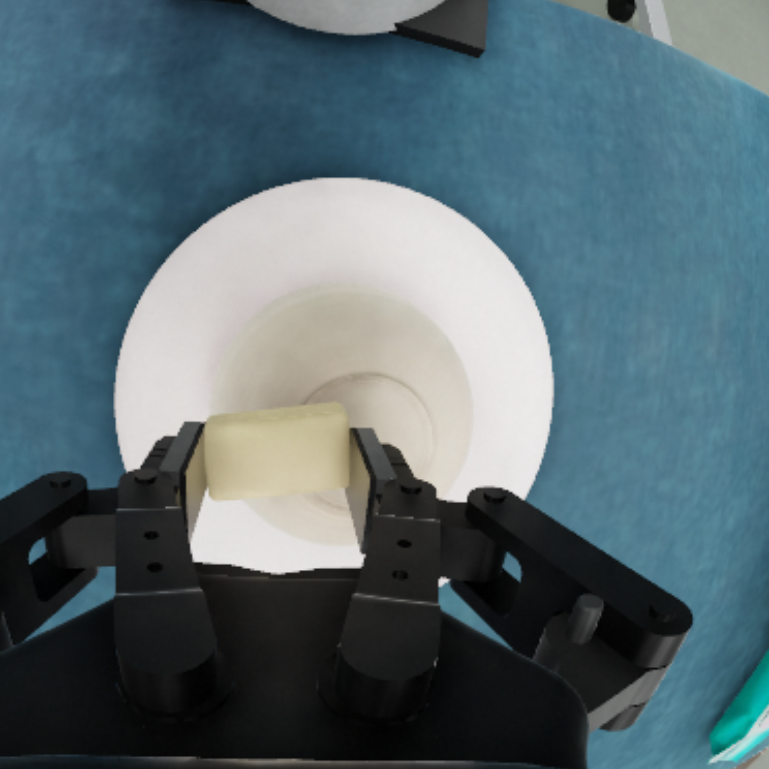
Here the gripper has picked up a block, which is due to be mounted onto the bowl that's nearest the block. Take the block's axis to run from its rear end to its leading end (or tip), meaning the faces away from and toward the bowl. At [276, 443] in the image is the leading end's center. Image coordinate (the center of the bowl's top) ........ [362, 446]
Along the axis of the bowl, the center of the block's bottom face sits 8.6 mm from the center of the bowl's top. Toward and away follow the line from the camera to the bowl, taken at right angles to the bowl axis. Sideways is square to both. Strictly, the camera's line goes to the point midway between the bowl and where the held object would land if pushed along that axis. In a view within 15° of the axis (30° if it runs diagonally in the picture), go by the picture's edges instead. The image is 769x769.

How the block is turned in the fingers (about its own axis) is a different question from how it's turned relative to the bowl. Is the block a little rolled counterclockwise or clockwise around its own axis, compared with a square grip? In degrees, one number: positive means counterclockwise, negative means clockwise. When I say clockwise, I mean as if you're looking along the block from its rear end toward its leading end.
+9

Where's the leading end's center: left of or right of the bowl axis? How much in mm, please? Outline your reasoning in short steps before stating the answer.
Leading end at [276, 443], bowl at [362, 446]
Gap along the axis ≈ 8.6 mm
Pushed straight on, it lands at [276, 437]
Its miss has a component of 77.7 px left
Scale that way ≈ 3.01 px/mm
Offset = 77.7 / 3.01 = 25.8 mm
=> left, 25.8 mm

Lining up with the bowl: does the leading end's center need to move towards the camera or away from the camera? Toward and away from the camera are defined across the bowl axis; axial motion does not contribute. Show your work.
Leading end at [276, 443], bowl at [362, 446]
Gap along the axis ≈ 8.6 mm
Pushed straight on, it lands at [276, 437]
Its miss has a component of 38.4 px towards the camera
Scale that way ≈ 2.86 px/mm
Offset = 38.4 / 2.86 = 13.4 mm
=> away

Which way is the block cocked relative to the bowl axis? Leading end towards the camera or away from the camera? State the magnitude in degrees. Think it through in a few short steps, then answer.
If it were straight, the block would be seen about 15° from end-on
It's seen about 19° from end-on
Its rear end leans 19 - 15 = 4° away from the camera, so its leading end points towards the camera
=> towards, 4 degrees
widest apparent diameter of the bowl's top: 147 px
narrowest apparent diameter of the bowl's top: 137 px
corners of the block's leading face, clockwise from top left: [204, 414], [341, 399], [347, 470], [215, 483]
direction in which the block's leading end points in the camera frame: [-0.01, -0.06, 1.00]
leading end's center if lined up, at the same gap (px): [367, 453]
